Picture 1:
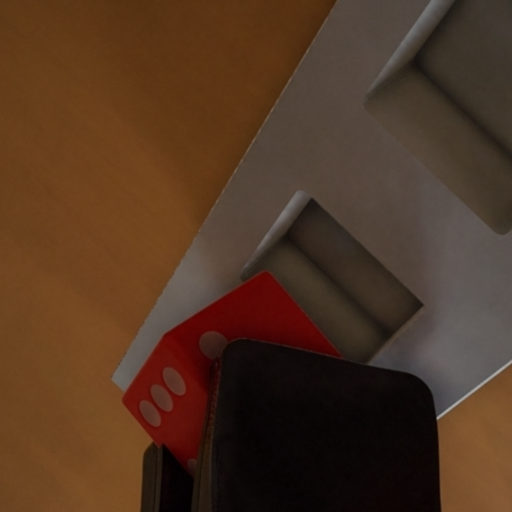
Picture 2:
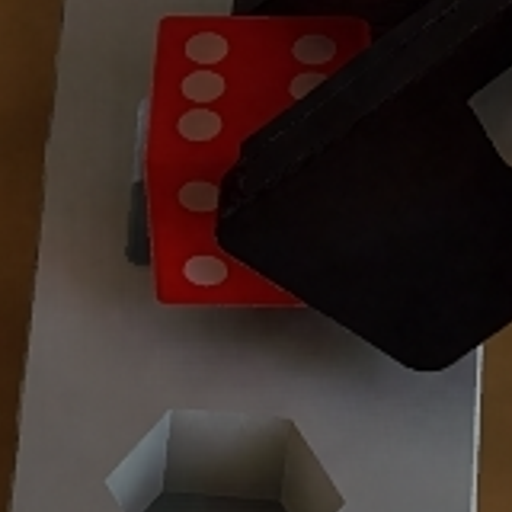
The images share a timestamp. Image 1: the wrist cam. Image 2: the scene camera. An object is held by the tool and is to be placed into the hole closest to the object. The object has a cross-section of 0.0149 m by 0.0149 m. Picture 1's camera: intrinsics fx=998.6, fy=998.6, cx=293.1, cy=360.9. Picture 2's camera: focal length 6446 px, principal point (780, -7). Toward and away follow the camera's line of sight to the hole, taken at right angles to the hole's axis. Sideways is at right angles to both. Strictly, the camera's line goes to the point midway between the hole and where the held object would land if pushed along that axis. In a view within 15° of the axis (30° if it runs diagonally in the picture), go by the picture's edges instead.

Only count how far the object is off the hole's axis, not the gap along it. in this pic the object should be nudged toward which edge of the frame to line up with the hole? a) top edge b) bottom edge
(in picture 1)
a
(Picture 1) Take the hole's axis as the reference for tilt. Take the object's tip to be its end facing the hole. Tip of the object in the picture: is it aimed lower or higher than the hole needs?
lower
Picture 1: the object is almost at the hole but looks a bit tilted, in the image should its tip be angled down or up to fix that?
its tip should be angled up.
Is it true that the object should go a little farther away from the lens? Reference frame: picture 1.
No
